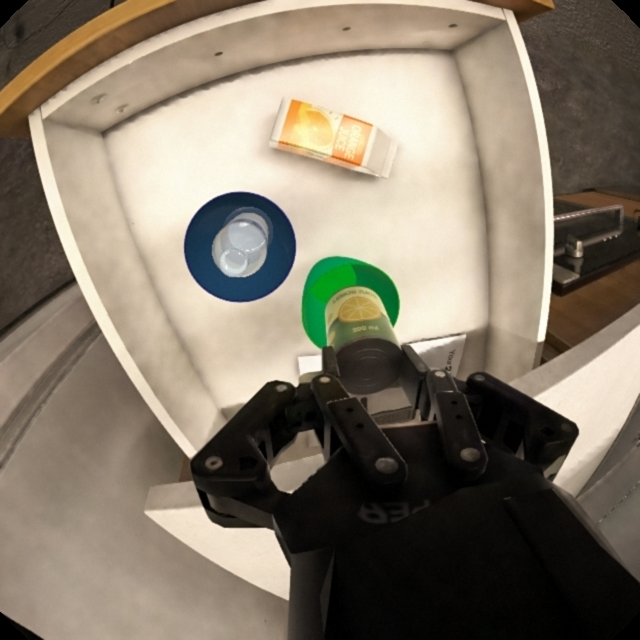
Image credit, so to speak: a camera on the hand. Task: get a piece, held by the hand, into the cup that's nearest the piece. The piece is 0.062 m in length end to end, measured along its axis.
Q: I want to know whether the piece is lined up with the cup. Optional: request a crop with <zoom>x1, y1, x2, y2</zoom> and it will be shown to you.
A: <zoom>260, 230, 440, 410</zoom>
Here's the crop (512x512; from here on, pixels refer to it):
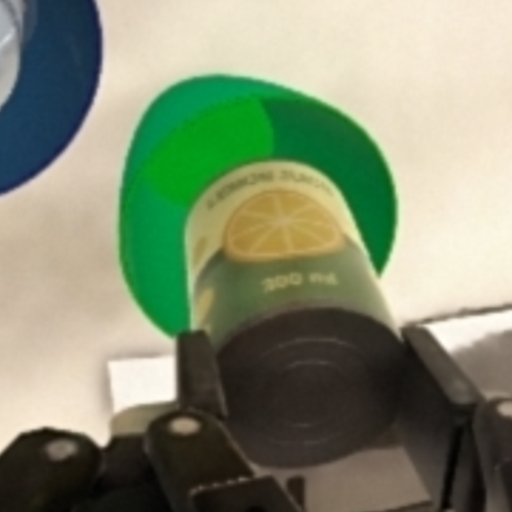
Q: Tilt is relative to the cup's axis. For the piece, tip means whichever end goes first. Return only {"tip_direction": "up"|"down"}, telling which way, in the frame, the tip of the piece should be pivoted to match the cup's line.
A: {"tip_direction": "down"}
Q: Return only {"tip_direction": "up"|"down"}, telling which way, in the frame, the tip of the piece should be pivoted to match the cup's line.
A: {"tip_direction": "down"}
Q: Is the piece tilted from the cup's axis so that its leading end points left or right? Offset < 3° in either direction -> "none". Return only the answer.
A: right
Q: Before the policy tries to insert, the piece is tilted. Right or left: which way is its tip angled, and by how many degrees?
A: Right, 7.0 degrees
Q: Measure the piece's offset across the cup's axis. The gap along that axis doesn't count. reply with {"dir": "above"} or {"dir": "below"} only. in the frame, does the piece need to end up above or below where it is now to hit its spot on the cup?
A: {"dir": "below"}
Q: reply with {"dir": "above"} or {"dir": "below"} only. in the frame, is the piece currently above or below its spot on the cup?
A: {"dir": "above"}
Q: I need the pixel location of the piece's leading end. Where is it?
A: (267, 231)
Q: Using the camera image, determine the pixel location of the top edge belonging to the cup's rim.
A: (270, 99)
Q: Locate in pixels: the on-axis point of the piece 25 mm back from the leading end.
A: (281, 287)
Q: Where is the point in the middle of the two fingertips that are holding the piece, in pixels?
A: (298, 368)
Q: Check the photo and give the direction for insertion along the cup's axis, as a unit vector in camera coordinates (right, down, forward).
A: [-0.15, -0.42, 0.89]
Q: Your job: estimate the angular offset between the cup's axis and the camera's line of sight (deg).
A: 28.4
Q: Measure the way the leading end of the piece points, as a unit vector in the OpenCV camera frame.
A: [-0.03, -0.54, 0.84]
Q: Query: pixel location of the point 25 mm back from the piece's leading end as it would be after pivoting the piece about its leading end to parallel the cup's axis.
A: (295, 274)
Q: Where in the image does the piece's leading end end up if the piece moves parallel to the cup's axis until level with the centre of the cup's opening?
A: (258, 217)
